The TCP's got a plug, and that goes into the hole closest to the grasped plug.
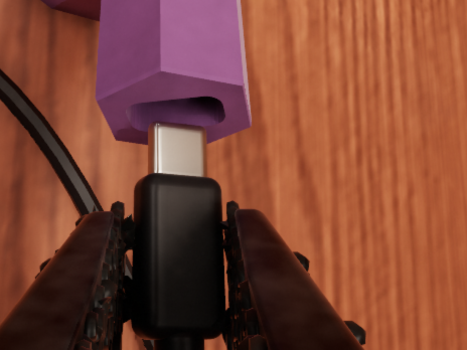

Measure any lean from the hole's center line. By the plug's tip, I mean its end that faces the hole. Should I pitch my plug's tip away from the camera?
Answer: Yes.
